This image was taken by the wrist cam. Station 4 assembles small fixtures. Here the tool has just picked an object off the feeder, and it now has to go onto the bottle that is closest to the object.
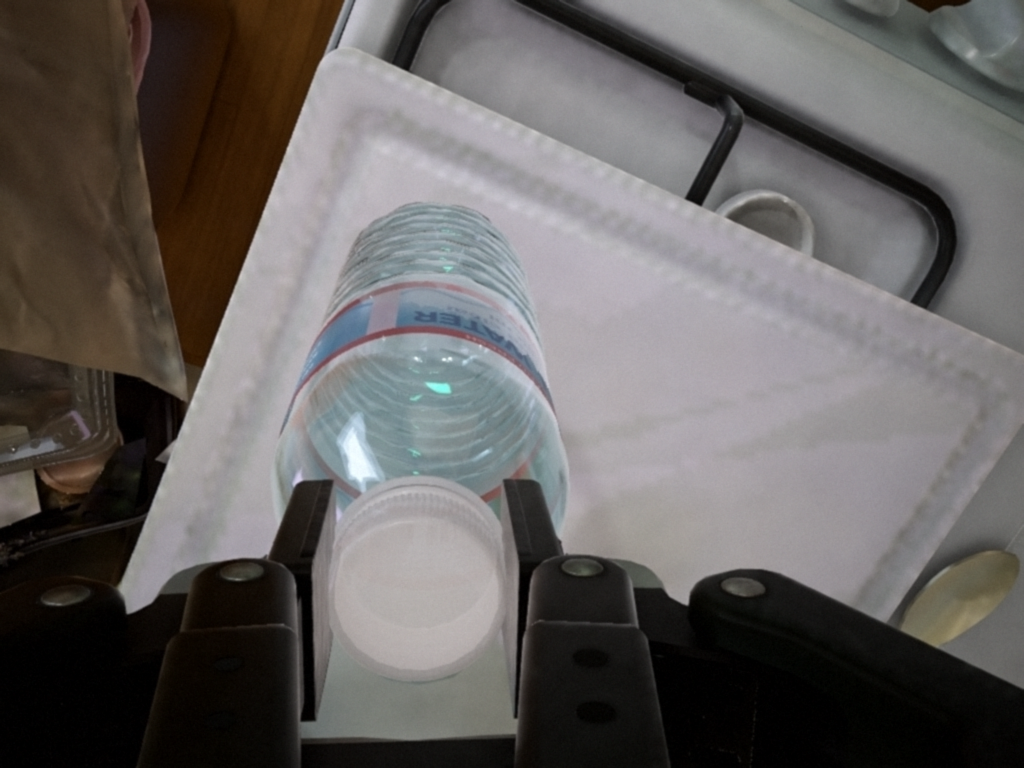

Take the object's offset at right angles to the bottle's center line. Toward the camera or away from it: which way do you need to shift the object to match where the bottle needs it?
Away
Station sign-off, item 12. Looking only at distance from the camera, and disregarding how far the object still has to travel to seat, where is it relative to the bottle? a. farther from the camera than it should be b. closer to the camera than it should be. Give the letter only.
b
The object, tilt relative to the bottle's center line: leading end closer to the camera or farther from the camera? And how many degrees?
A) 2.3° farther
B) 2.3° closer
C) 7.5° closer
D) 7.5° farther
D
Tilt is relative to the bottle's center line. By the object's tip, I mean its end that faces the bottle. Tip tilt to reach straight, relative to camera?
7.5° toward the camera.
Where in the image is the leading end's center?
x=418, y=559
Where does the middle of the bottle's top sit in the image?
x=417, y=626
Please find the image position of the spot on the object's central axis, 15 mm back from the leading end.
x=416, y=602
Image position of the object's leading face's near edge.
x=422, y=474
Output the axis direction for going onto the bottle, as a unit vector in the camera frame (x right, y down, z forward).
[-0.06, -0.37, 0.93]
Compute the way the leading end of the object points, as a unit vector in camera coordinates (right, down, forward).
[-0.07, -0.25, 0.97]
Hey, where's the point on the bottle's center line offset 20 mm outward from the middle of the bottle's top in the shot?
x=414, y=704
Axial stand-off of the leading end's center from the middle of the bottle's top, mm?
5 mm
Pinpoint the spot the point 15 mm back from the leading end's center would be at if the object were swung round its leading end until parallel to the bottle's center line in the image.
x=416, y=614
